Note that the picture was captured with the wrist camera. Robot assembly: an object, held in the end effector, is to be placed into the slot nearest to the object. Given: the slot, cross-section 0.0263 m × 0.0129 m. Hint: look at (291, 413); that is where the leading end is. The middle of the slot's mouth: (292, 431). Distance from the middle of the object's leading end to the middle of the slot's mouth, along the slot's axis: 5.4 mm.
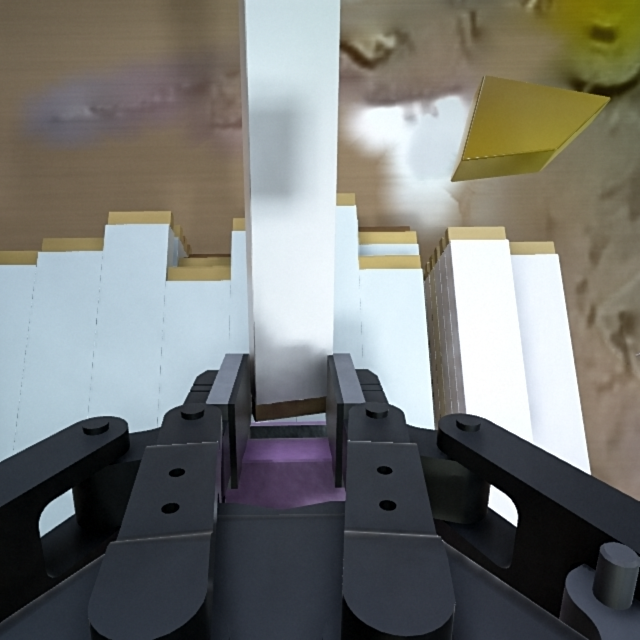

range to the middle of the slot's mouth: 16.3 cm
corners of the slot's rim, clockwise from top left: (250, 426), (334, 424), (337, 437), (245, 438)
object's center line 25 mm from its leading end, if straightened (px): (289, 330)
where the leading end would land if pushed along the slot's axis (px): (291, 431)
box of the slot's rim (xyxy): [245, 424, 337, 438]
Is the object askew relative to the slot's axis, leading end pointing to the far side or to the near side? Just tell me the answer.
far side
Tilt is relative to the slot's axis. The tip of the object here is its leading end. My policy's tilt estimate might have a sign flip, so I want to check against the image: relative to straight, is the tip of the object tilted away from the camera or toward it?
The tip is tilted away from the camera.
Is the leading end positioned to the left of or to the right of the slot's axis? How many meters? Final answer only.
0.0002 m left
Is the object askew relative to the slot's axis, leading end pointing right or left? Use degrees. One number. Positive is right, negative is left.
-1
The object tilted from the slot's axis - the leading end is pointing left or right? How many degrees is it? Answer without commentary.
1° left
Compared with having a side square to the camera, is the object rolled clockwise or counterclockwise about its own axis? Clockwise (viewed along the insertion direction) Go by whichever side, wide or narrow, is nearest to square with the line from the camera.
counterclockwise
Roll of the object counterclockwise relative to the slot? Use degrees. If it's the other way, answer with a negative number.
15
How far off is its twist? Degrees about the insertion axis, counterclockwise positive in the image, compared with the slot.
+15
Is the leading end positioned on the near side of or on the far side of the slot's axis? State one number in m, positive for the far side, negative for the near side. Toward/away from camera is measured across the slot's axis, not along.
-0.0002
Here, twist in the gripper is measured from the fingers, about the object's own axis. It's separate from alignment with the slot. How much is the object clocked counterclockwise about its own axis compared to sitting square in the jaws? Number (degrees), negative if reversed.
14
